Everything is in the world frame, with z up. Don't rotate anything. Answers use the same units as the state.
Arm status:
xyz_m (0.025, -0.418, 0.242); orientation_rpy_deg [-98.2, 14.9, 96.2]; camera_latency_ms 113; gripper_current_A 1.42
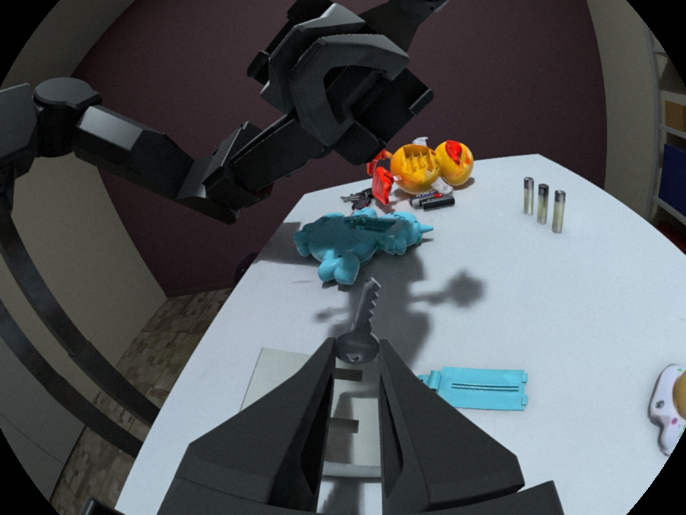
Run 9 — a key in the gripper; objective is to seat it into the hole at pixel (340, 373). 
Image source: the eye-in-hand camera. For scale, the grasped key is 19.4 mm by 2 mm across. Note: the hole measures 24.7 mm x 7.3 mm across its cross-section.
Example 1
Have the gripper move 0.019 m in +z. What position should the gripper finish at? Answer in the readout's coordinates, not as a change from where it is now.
(0.025, -0.418, 0.261)

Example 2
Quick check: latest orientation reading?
[-98.2, 14.9, 96.2]
